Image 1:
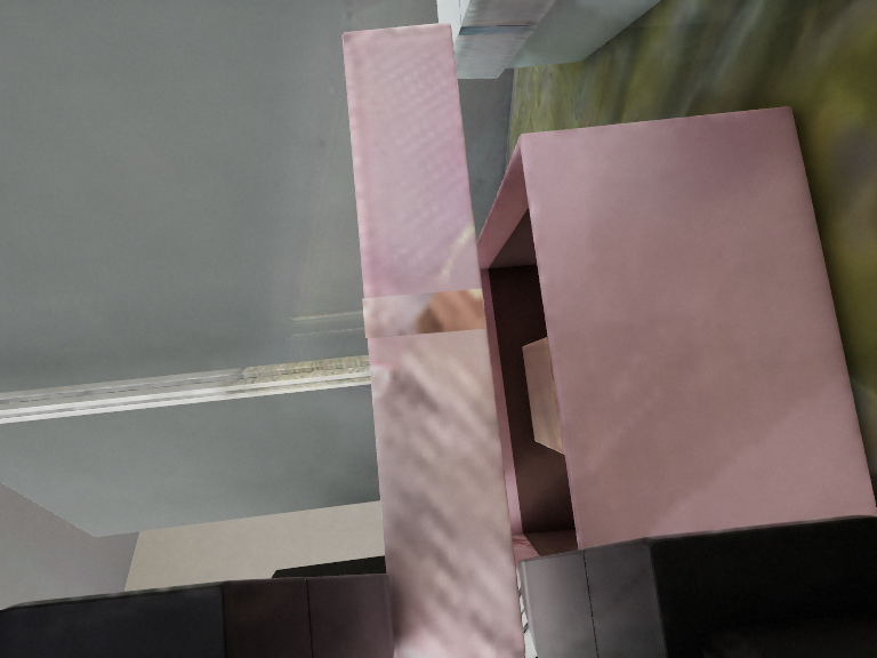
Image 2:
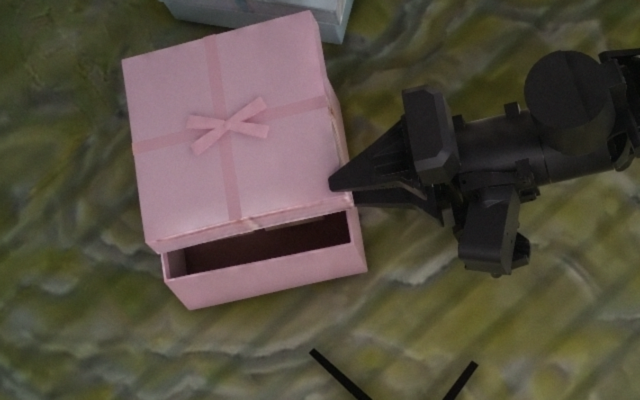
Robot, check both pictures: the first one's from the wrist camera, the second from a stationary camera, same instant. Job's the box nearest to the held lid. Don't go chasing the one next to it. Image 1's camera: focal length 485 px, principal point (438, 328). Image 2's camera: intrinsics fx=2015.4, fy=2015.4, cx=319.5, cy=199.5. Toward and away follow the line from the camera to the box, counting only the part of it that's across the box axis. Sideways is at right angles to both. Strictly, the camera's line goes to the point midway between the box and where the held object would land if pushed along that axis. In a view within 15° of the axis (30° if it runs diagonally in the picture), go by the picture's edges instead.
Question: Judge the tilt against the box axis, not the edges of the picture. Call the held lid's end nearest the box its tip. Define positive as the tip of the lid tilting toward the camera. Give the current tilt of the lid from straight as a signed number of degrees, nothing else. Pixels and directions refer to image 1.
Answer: 4
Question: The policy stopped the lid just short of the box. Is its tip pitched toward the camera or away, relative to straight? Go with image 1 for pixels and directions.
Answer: Its tip is pitched toward the camera.
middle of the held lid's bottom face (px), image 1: (471, 342)
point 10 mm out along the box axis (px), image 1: (480, 404)
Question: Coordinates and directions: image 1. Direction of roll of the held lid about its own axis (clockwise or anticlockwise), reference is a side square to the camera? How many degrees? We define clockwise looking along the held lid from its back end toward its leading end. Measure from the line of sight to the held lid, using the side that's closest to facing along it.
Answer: anticlockwise, 6°
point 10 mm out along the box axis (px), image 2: (241, 169)
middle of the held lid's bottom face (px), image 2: (240, 138)
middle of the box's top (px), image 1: (505, 401)
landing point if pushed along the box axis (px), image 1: (498, 339)
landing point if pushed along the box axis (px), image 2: (243, 143)
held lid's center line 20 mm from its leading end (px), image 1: (420, 347)
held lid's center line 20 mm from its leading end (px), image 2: (233, 129)
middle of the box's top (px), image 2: (244, 173)
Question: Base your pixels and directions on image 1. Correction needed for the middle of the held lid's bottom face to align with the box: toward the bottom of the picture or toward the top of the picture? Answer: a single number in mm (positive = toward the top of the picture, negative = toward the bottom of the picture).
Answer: -24.6
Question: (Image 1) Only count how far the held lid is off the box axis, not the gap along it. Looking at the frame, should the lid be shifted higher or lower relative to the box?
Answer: Lower
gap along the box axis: 10.6 mm
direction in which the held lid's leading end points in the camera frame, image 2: [0.23, 0.31, 0.92]
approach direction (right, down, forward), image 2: [0.16, 0.31, 0.94]
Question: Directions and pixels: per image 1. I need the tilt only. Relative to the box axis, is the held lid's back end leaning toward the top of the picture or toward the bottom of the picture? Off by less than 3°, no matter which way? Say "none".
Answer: none
